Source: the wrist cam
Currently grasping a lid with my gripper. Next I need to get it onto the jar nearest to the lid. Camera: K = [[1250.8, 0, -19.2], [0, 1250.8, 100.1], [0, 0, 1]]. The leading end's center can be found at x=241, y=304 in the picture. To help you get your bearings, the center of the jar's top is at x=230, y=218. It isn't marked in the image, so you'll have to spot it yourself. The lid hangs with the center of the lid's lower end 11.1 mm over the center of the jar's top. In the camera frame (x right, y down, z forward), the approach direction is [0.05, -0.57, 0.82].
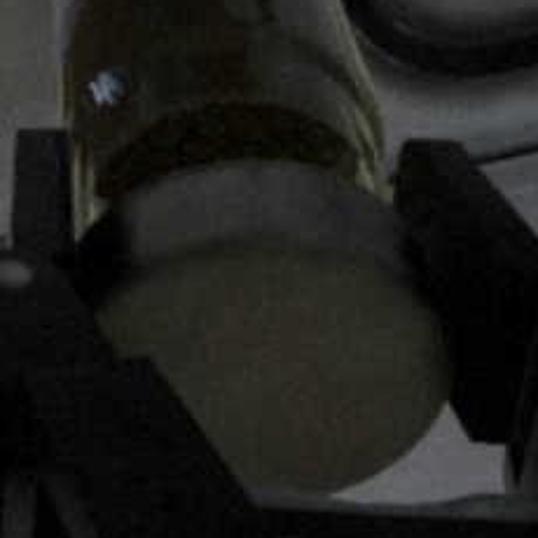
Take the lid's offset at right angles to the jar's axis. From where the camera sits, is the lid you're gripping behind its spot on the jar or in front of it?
Behind

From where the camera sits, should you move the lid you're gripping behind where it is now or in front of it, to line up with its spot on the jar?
In front

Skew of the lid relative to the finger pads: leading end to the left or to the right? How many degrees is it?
2° right

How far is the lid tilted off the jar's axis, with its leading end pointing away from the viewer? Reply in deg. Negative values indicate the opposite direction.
+1

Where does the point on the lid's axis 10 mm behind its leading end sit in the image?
x=250, y=362

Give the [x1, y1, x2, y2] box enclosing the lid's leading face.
[57, 157, 429, 429]

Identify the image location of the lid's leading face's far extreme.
x=262, y=428

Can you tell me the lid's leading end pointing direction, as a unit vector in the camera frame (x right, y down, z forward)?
[0.06, -0.56, 0.83]

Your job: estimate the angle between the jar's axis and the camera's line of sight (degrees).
40

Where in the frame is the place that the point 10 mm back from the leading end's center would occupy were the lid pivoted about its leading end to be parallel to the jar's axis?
x=251, y=363

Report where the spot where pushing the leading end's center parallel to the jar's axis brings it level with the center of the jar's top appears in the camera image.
x=231, y=245

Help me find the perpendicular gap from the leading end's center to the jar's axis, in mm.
4.6
